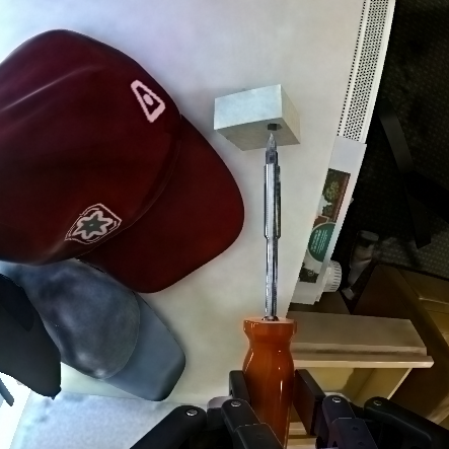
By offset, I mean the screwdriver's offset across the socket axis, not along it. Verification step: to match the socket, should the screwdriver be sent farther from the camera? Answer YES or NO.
YES
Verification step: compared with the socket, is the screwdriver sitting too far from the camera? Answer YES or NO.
NO
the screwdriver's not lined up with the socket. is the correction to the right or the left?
to the right
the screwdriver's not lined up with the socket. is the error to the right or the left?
to the left
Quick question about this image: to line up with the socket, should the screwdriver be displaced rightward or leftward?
It should be displaced rightward.
